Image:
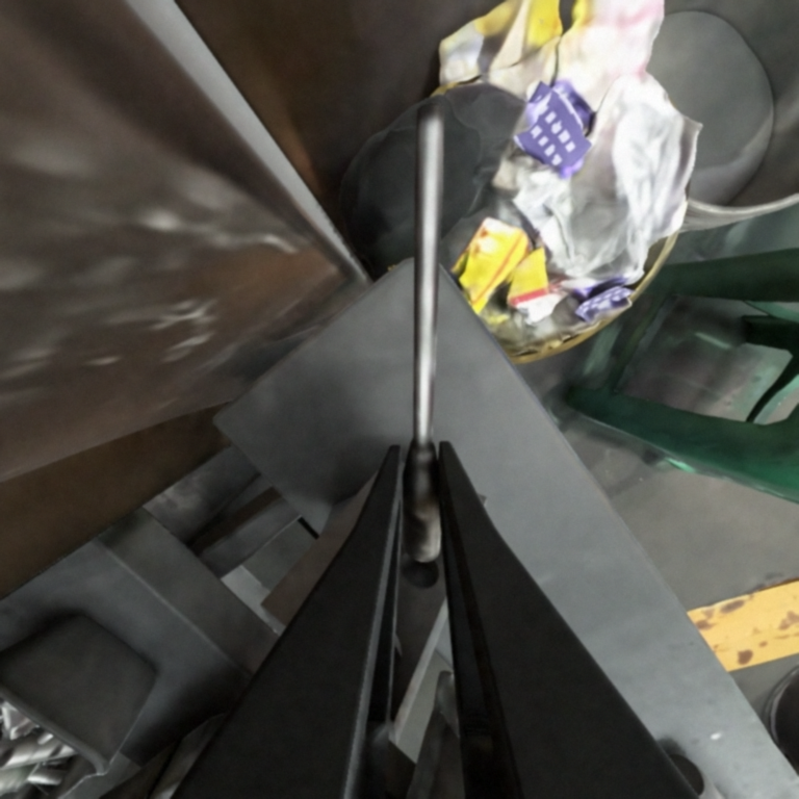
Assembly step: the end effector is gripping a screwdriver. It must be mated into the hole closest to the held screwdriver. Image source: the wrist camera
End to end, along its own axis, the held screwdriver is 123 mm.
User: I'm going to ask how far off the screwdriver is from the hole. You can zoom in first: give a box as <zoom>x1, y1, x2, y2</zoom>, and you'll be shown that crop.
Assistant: <zoom>320, 410, 530, 620</zoom>
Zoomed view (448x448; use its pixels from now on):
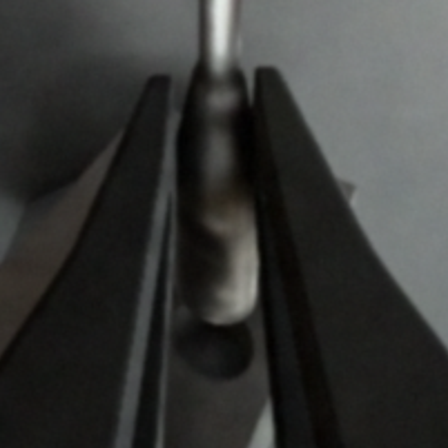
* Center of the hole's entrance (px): [211, 337]
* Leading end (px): [213, 289]
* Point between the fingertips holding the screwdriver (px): [212, 94]
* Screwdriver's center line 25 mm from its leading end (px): [216, 187]
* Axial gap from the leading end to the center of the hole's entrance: 7 mm
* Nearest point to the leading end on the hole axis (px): [211, 317]
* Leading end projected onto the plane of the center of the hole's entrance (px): [213, 310]
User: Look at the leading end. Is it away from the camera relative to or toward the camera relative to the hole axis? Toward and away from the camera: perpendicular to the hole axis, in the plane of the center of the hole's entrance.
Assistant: Away
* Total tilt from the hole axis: 5°
